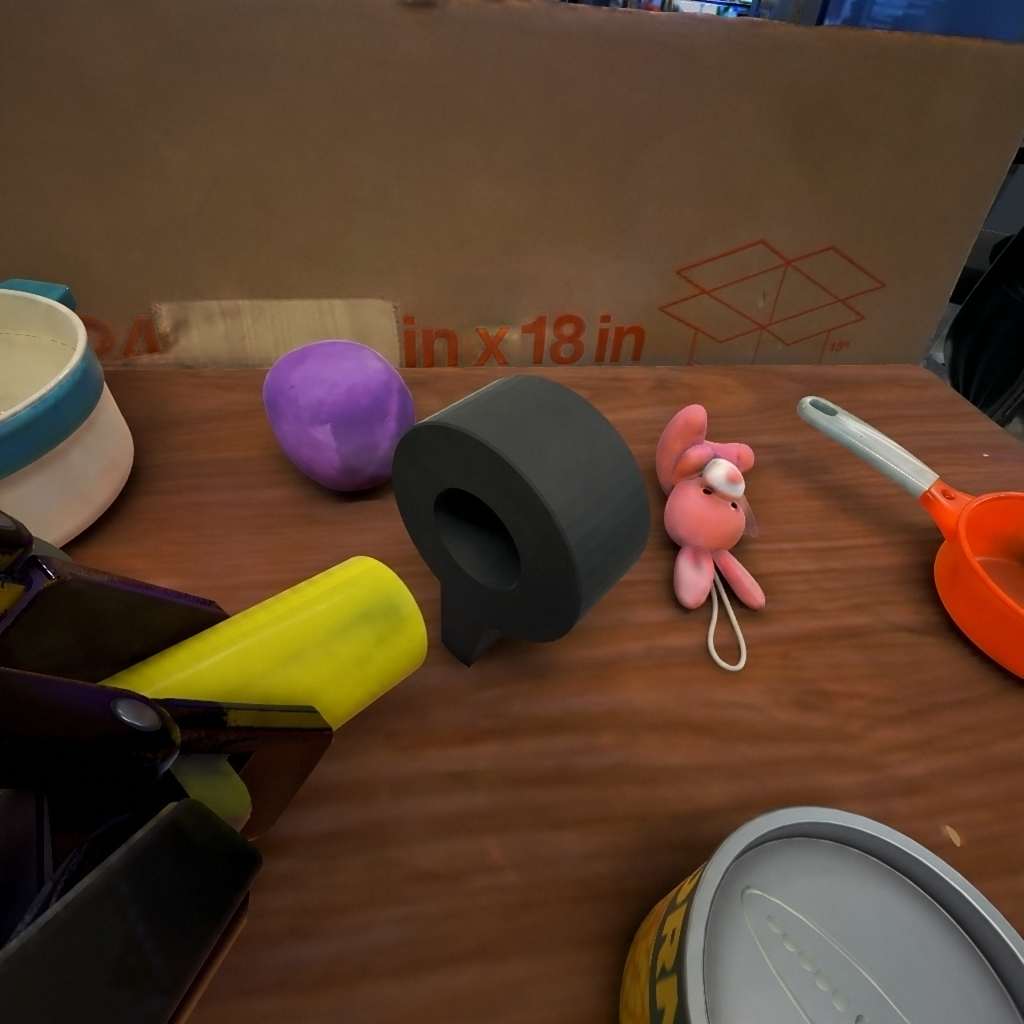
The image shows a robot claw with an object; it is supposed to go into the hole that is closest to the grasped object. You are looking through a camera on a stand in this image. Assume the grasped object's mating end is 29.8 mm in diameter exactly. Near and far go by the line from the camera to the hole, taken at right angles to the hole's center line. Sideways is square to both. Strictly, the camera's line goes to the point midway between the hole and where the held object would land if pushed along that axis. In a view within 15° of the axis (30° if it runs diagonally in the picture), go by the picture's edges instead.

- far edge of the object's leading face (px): [357, 632]
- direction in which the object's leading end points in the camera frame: [0.61, -0.34, 0.72]
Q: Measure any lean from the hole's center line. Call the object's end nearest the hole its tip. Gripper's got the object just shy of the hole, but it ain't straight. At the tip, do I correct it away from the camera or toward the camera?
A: Toward
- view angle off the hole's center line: 60°
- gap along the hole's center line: 30 mm
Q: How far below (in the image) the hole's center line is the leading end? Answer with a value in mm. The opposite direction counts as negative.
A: 1
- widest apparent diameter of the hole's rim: 120 px
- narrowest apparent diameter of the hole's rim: 61 px
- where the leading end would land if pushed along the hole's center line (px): [473, 544]
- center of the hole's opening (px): [475, 540]
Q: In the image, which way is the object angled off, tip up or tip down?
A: Tip down
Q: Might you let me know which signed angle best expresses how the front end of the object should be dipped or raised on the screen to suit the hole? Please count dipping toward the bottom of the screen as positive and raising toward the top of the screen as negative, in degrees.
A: -6°
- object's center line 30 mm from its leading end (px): [262, 686]
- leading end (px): [382, 614]
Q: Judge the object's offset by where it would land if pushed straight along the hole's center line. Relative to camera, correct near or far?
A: Near
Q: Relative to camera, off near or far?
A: Far
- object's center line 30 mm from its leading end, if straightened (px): [265, 703]
